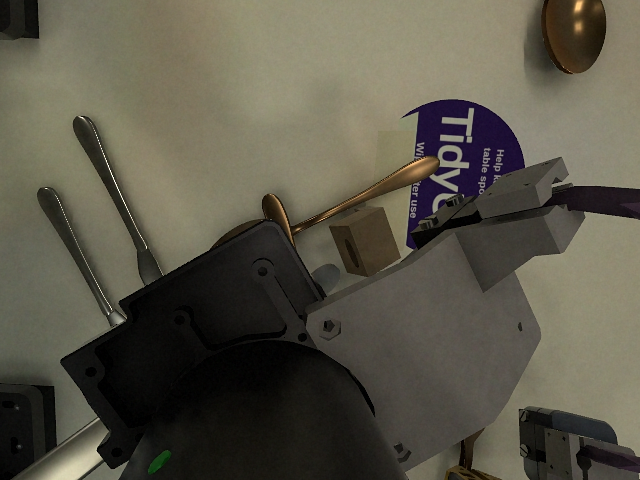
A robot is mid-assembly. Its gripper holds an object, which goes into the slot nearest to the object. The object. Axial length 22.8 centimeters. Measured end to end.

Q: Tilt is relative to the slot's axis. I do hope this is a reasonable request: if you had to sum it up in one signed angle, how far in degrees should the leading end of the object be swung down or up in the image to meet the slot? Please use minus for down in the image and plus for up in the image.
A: -6°

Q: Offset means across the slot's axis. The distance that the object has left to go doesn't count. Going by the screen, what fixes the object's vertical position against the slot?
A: Bring it higher

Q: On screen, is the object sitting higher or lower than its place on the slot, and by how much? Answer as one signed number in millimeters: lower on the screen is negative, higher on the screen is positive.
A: -4.4 mm

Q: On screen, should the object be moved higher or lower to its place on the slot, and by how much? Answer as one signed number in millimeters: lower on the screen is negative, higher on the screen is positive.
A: +4.4 mm

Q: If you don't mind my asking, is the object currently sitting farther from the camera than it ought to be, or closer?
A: farther

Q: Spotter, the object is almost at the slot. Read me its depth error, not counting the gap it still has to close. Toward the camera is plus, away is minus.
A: -9.2 mm

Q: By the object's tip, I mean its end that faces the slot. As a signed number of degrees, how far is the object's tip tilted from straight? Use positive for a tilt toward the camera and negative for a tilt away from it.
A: -3°
